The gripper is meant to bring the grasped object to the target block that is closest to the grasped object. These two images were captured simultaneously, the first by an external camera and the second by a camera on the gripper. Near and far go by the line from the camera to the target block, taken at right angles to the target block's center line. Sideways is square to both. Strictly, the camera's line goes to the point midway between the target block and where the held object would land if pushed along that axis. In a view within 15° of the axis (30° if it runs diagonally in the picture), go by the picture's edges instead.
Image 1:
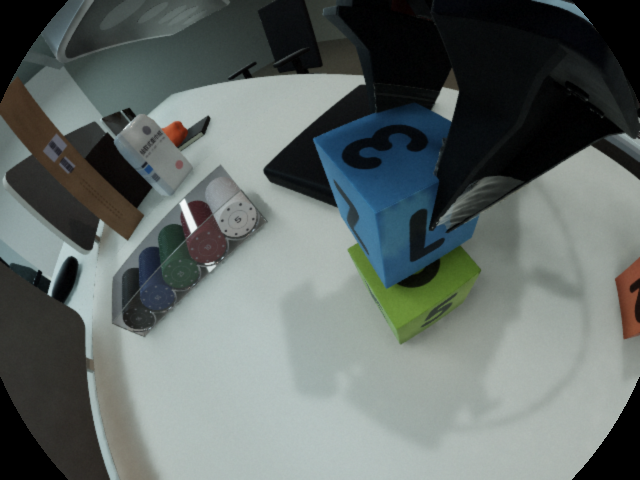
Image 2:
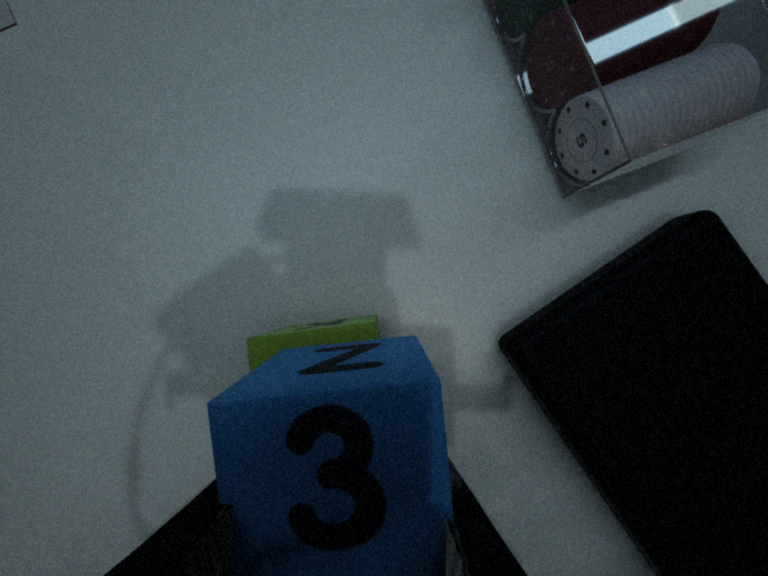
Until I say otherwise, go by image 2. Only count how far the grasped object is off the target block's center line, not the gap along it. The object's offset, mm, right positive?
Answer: 16 mm
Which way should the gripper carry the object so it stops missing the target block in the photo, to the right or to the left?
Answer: It should carry it to the left.
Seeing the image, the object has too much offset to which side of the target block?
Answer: The right
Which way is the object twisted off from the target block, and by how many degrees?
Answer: Clockwise, 2°
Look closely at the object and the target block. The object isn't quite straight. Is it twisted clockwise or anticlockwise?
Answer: clockwise
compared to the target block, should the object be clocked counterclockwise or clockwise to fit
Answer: counterclockwise
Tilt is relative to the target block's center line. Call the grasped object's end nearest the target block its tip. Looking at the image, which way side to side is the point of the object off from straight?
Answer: Left
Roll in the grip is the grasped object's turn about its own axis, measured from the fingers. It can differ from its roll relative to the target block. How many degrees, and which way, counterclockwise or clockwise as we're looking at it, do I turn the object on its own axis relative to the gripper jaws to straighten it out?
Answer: 9 degrees clockwise
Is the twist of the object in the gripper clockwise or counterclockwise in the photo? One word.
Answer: counterclockwise
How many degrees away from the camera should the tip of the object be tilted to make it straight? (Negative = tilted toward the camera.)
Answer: 3°
